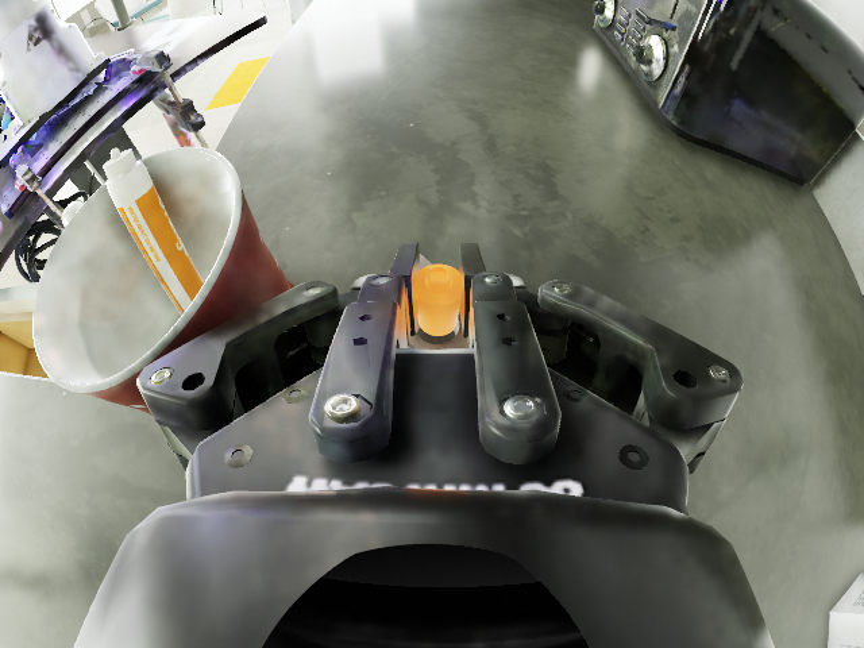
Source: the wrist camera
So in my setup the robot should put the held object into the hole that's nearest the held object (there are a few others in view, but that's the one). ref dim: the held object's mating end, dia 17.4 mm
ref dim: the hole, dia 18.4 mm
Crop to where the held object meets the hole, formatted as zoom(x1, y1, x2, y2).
zoom(350, 240, 490, 380)
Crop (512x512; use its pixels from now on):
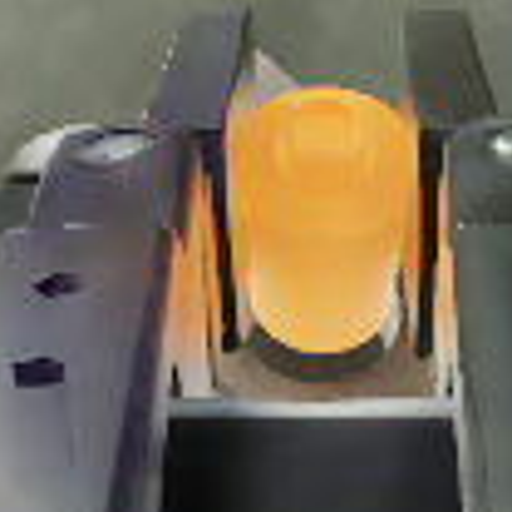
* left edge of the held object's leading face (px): (250, 286)
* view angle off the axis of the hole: 24.4°
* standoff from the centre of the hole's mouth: 4.8 mm
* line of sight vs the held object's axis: 33.1°
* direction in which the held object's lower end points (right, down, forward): [-0.01, 0.53, 0.84]
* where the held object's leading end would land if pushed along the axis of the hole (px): (319, 309)
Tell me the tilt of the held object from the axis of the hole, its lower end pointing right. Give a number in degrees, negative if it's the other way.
+1.3
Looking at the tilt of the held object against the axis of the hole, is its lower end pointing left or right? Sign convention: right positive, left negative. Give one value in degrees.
+1.3
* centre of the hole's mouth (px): (318, 307)
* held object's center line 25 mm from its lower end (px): (326, 144)
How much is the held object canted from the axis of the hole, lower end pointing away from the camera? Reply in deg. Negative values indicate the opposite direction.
-8.0
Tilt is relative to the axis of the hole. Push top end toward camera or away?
toward
